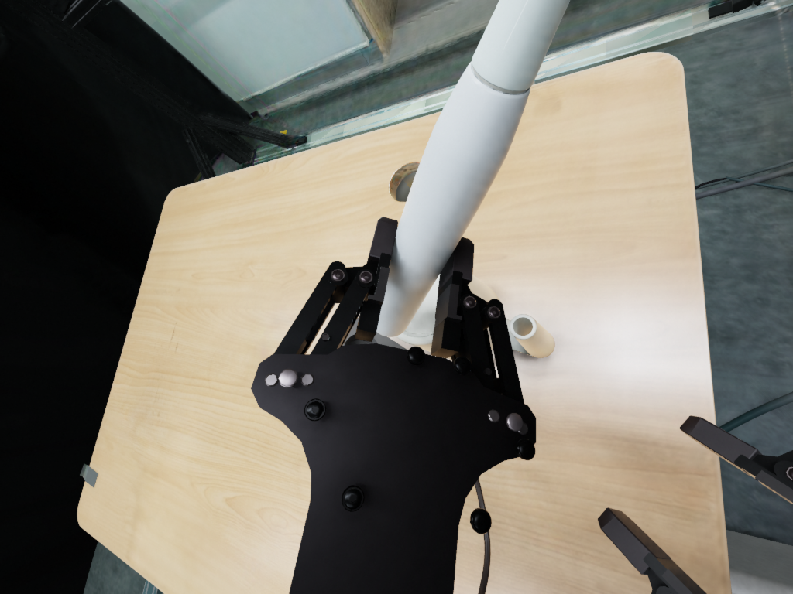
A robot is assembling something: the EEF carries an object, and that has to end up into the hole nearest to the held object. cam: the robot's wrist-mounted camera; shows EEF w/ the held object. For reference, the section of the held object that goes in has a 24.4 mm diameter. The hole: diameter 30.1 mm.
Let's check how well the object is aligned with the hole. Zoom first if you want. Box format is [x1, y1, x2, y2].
[290, 220, 490, 420]
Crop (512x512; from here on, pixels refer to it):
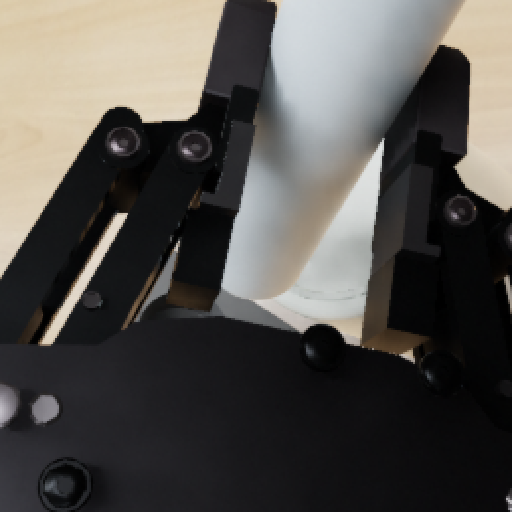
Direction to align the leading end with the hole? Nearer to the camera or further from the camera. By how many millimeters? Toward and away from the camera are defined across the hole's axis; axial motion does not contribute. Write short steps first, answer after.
Leading end at [253, 254], hole at [184, 333]
Gap along the axis ≈ 82.5 mm
Pushed straight in, it lands at [208, 353]
Its miss has a component of 10.1 px nearer to the camera
Scale that way ≈ 2.95 px/mm
Offset = 10.1 / 2.95 = 3.4 mm
Answer: further, 3.4 mm
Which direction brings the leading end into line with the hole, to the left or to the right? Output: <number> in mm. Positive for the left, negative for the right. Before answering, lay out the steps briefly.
Leading end at [253, 254], hole at [184, 333]
Gap along the axis ≈ 82.5 mm
Pushed straight in, it lands at [208, 353]
Its miss has a component of 29.8 px to the right
Scale that way ≈ 3.05 px/mm
Offset = 29.8 / 3.05 = 9.8 mm
Answer: 9.8
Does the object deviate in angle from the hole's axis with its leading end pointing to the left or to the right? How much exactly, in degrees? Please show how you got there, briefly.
Leading end at [253, 254]
50 mm back along its center line: [300, 150]
If it were straight, that would be at [301, 150]
The difference has a component of 0.2 px to the left
At about 5.32 px/mm, that's 0.2 / 5.32 = 0.0 mm
Its back end leans asin(0.0 / 50) = 0° that way
Answer: 0 degrees
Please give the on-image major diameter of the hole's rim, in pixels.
92 px
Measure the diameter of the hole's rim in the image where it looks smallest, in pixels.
88 px
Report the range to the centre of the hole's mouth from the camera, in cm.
27.8 cm
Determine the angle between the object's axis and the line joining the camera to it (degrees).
25 degrees
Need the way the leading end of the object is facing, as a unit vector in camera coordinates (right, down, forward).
[-0.20, 0.45, 0.87]
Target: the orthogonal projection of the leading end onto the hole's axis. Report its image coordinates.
[220, 227]
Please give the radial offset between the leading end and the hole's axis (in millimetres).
10.3 mm
